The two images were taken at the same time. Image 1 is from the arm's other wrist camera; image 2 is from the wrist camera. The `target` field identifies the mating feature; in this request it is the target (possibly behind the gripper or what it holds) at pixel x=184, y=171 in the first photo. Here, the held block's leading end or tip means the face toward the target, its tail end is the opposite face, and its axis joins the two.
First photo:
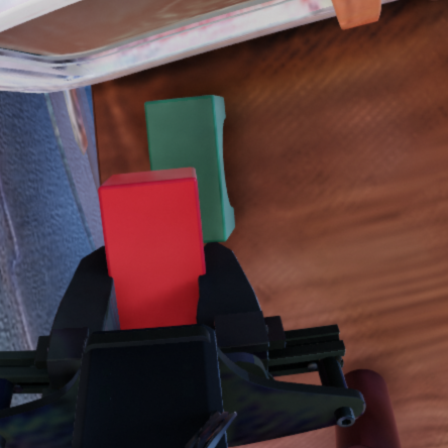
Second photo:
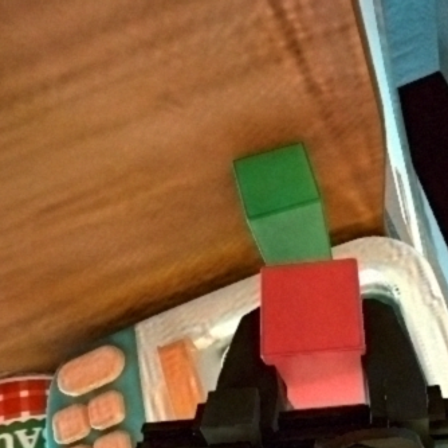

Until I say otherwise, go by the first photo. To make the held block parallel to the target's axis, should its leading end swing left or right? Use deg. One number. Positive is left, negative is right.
-12
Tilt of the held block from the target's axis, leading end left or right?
Left
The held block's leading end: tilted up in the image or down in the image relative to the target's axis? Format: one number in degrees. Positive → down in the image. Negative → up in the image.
-1
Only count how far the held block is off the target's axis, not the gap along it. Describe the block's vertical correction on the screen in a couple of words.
Move it up
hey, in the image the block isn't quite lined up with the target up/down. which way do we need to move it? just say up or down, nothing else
up
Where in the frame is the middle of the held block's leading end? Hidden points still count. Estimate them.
(161, 254)
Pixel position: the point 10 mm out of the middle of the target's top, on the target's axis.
(179, 174)
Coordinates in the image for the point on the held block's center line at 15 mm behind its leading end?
(159, 266)
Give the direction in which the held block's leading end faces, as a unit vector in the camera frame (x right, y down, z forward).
[0.00, -0.11, 0.99]
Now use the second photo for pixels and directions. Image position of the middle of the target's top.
(297, 250)
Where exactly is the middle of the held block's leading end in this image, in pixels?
(319, 303)
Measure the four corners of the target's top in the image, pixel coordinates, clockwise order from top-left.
(245, 220), (323, 198), (336, 273), (276, 290)
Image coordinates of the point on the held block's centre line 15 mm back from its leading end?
(321, 342)
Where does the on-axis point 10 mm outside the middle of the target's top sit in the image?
(302, 270)
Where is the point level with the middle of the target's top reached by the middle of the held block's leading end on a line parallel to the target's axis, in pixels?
(293, 215)
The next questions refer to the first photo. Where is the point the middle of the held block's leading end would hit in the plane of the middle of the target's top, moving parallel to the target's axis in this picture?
(184, 232)
